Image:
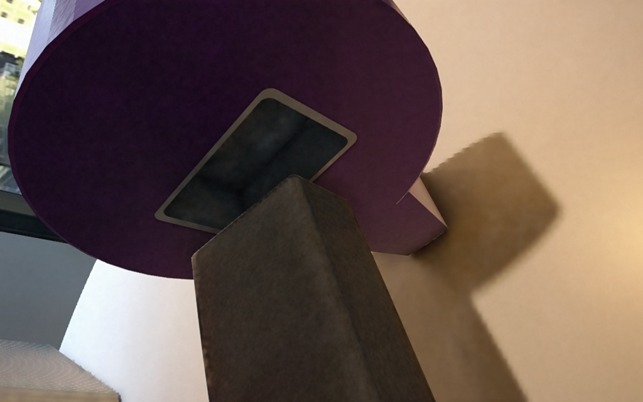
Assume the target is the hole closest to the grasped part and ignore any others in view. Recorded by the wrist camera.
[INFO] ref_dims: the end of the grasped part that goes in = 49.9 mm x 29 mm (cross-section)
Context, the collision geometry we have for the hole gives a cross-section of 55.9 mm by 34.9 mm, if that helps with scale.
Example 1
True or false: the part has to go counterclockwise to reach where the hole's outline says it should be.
True.
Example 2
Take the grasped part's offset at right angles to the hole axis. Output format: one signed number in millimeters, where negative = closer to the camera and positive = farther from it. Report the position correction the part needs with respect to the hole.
-15
